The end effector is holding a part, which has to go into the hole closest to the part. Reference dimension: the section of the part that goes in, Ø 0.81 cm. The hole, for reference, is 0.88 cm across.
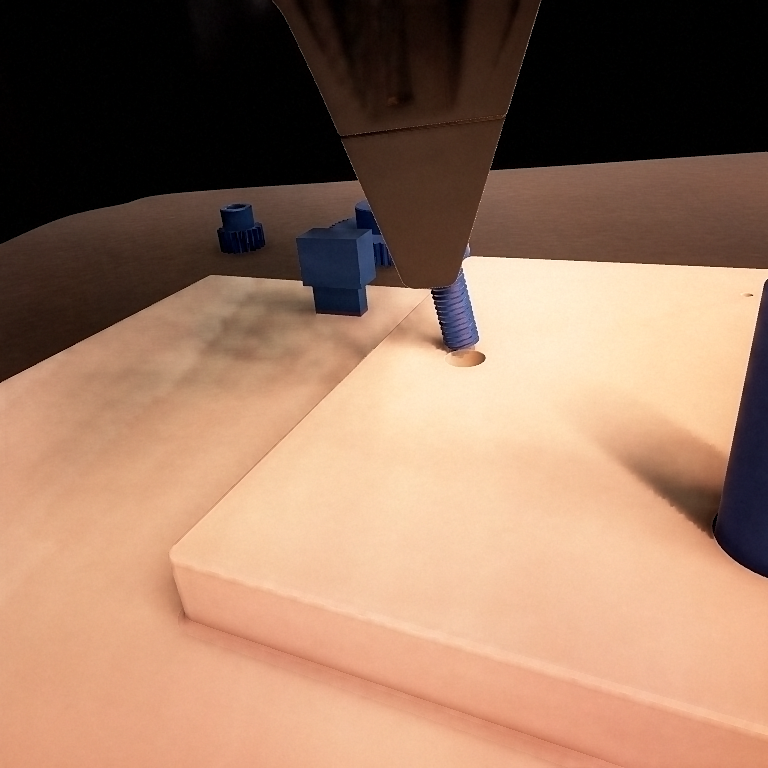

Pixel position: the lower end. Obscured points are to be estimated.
[462, 341]
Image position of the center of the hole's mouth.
[465, 357]
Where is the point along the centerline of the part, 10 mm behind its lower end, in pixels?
[452, 302]
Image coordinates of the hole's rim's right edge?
[485, 357]
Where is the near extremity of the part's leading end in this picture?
[462, 349]
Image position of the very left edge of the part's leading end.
[444, 345]
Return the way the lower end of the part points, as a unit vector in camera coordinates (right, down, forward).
[0.28, 0.84, 0.47]
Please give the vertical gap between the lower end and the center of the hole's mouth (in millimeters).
1.8
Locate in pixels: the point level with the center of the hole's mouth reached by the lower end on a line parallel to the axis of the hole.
[462, 348]
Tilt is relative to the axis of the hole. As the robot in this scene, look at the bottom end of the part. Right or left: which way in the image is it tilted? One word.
right
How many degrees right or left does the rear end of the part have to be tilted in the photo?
11° right.
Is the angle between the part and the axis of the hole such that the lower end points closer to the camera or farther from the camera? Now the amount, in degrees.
3° farther
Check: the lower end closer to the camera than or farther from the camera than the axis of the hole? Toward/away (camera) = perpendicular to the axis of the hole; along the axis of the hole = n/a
farther
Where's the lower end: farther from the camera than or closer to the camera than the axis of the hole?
farther
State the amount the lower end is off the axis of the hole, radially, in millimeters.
5.0
